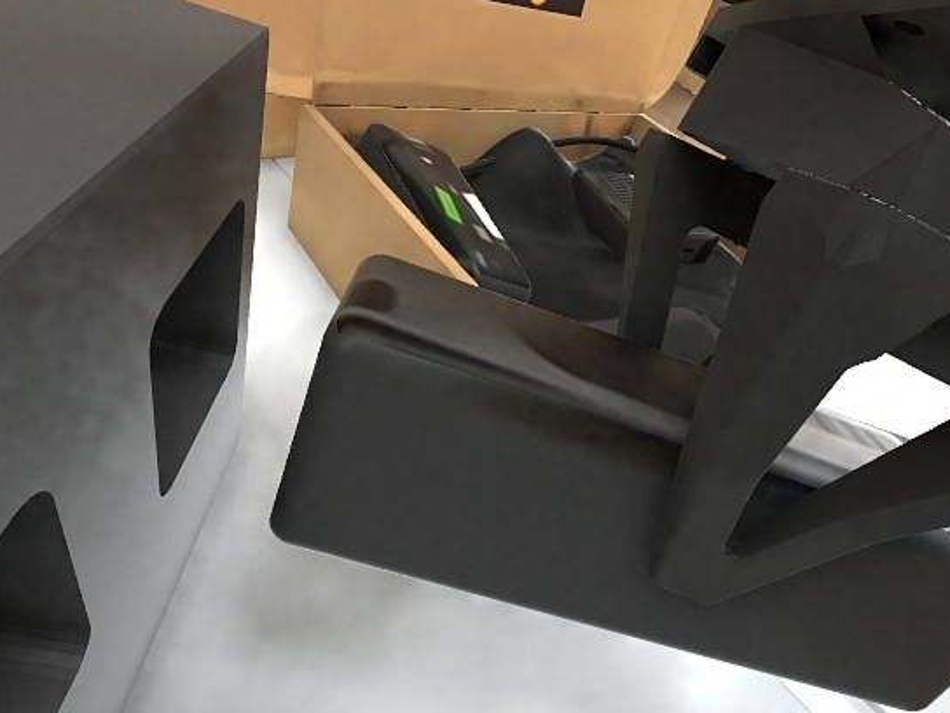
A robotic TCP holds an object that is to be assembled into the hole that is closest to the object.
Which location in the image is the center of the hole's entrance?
[203, 347]
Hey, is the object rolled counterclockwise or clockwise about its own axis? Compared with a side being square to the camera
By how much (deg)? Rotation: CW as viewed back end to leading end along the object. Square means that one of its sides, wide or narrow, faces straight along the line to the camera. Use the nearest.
Counterclockwise, 34 degrees
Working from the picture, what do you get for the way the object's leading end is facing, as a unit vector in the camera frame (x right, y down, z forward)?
[-0.94, -0.31, -0.15]
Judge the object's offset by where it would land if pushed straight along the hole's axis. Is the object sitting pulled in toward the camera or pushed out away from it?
Pulled in toward the camera, 15 mm.
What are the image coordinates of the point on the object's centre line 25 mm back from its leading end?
[430, 418]
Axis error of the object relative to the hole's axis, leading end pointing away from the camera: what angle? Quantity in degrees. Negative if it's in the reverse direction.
-1
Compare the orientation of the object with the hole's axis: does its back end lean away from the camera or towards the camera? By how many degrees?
Away, 1 degree
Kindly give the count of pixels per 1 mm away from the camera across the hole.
1.2
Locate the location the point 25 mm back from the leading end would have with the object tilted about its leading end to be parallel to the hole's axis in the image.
[432, 410]
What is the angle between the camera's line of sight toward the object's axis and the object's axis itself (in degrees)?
87 degrees
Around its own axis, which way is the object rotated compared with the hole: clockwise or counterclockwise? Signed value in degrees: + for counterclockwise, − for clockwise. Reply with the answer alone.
-15
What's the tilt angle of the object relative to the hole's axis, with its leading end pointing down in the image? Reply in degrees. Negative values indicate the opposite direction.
-4
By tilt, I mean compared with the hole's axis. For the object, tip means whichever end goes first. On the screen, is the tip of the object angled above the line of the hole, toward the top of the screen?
Yes
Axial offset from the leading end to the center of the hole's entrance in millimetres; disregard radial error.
27 mm
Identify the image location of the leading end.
[316, 383]
